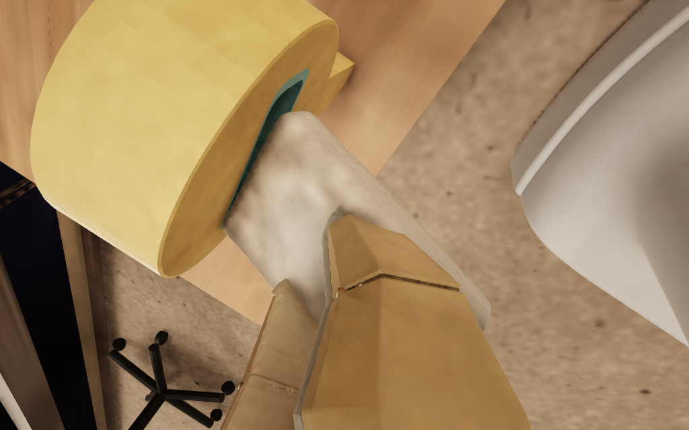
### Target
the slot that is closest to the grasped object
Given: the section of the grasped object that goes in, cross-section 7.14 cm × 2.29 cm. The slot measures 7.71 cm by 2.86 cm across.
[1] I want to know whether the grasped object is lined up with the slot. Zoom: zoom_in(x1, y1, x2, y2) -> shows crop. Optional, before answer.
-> zoom_in(110, 20, 440, 350)
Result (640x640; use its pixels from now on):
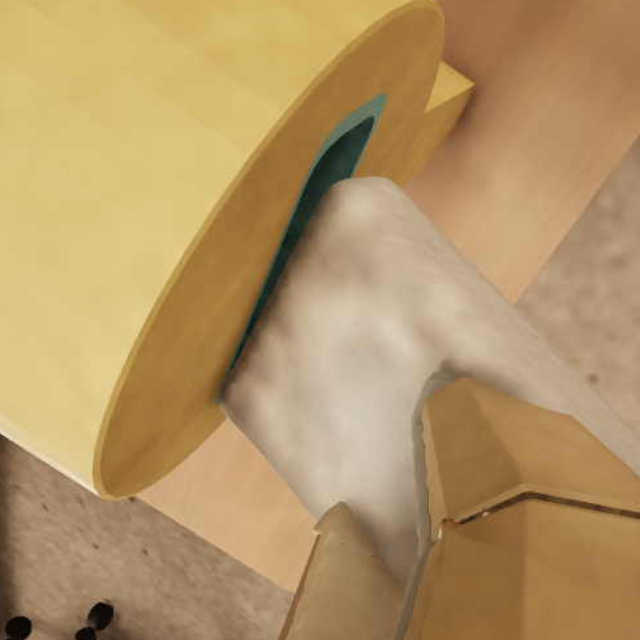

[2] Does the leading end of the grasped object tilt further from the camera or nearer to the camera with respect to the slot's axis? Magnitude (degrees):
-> Further, 15°

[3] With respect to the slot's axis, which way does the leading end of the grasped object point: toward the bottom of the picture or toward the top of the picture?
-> Up

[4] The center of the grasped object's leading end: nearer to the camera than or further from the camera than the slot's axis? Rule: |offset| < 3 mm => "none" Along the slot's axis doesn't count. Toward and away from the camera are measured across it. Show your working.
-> Leading end at (289, 291), slot at (292, 266)
Gap along the axis ≈ 2.8 mm
Pushed straight in, it lands at (279, 284)
Its miss has a component of 0.9 px nearer to the camera
Scale that way ≈ 0.92 px/mm
Offset = 0.9 / 0.92 = 1.0 mm
So: none

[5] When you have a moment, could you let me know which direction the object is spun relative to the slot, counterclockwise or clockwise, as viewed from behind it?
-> Clockwise

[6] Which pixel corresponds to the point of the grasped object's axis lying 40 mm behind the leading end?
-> (404, 416)

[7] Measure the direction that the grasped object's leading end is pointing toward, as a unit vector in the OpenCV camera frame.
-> [-0.67, -0.71, 0.21]

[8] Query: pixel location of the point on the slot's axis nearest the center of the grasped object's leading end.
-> (302, 273)

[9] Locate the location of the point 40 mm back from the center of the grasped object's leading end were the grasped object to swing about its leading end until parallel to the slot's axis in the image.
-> (433, 387)

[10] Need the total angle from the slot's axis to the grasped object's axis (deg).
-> 20°
